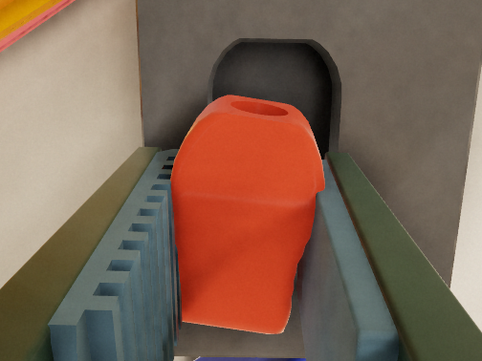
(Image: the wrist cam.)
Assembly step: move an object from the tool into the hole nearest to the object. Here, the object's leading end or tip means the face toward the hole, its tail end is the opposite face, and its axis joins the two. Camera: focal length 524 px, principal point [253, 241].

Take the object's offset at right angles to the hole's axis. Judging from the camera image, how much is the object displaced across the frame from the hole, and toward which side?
4.9 mm toward the left
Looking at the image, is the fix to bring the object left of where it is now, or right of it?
The fix is to bring it right.
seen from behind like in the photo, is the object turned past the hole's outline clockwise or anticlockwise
clockwise
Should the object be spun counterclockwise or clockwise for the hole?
Counterclockwise
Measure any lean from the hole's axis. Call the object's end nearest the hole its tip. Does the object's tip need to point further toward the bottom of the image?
Yes
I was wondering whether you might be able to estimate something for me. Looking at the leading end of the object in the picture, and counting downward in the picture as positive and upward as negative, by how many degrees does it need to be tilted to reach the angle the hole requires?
+7°
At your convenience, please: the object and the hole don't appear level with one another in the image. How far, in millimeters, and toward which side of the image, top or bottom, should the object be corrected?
Toward the top, 7.2 mm
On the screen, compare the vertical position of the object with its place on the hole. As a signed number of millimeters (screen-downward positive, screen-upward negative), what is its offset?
+7.2 mm
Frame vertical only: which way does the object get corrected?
Toward the top
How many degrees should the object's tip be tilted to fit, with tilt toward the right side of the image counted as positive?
-2°
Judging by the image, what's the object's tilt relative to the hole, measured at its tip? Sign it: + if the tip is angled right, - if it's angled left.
2°
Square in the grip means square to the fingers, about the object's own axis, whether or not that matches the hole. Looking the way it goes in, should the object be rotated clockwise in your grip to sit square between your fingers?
No
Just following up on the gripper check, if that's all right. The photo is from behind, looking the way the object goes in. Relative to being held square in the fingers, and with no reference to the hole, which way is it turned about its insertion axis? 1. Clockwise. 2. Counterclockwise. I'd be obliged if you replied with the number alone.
1
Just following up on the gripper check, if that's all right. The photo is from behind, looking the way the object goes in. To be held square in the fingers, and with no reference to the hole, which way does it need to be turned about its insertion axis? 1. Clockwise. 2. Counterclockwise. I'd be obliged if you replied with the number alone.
2
